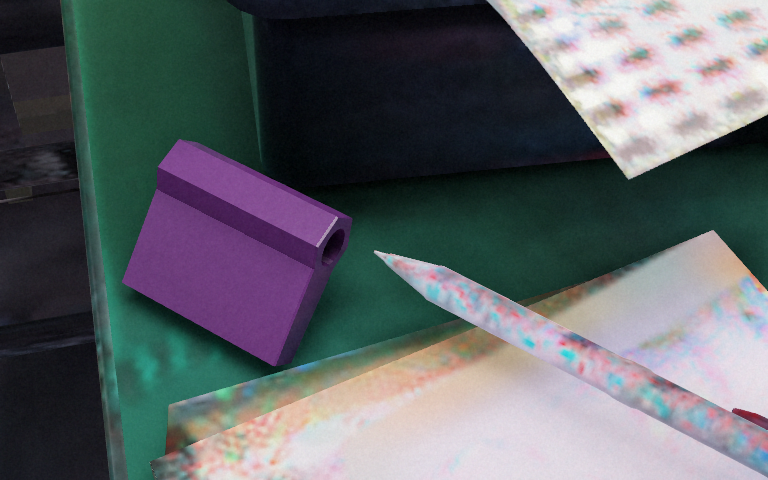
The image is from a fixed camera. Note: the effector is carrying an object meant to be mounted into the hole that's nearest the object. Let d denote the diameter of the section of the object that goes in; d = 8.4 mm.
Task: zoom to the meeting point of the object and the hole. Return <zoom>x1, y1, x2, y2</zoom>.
<zoom>300, 140, 500, 340</zoom>
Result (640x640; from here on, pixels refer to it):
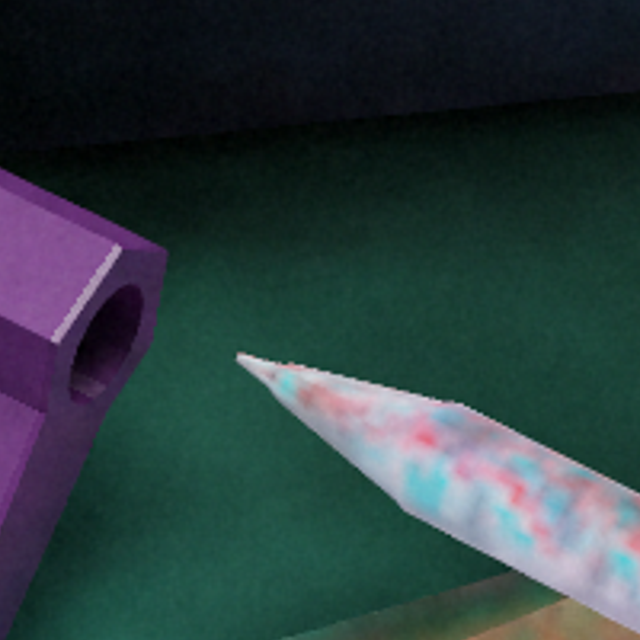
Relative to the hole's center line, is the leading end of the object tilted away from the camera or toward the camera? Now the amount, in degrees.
Toward, 1°
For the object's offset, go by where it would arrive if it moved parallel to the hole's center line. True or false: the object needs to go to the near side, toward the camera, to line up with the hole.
True
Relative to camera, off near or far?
Far
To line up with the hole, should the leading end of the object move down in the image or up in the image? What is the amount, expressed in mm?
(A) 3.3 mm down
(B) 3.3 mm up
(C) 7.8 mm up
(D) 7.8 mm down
A
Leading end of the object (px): (238, 357)
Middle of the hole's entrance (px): (106, 344)
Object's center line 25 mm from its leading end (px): (545, 514)
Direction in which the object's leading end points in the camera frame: [-0.85, -0.43, 0.32]
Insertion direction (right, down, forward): [-0.85, -0.42, 0.33]
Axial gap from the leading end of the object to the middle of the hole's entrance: 7.9 mm
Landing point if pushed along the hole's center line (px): (144, 311)
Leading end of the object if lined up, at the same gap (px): (200, 391)
